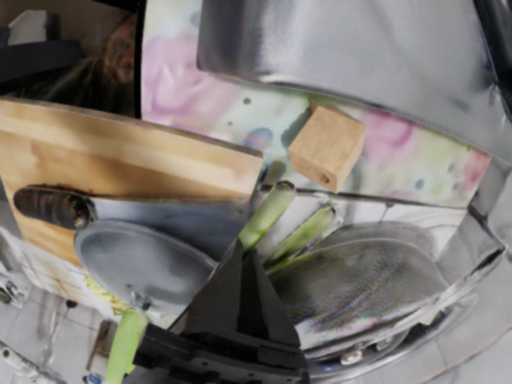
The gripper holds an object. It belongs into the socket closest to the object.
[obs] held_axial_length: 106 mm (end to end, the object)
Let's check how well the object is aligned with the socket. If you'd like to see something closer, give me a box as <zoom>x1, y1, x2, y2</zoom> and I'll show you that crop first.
<zoom>240, 130, 360, 250</zoom>
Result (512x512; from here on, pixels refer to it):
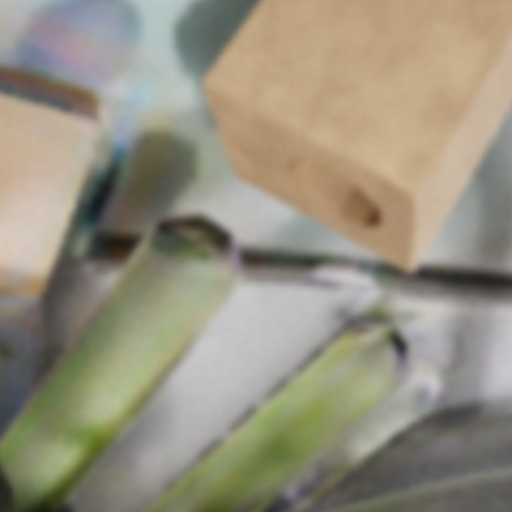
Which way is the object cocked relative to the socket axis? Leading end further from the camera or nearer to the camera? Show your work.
If it were straight, the object would be seen about 76° from end-on
It's seen about 91° from end-on
Its back end leans 91 - 76 = 15° further from the camera, so its leading end points nearer to the camera
So: Nearer
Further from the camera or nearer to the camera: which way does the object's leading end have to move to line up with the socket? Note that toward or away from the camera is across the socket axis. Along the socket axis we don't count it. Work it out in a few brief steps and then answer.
Leading end at (218, 224), socket at (334, 193)
Gap along the axis ≈ 11.8 mm
Pushed straight in, it lands at (260, 163)
Its miss has a component of 17.4 px further from the camera
Scale that way ≈ 2.15 px/mm
Offset = 17.4 / 2.15 = 8.1 mm
So: Nearer
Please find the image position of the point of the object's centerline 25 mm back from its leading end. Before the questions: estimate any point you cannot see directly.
(123, 356)
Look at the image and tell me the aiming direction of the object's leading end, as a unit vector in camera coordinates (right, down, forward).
[0.57, -0.81, -0.14]
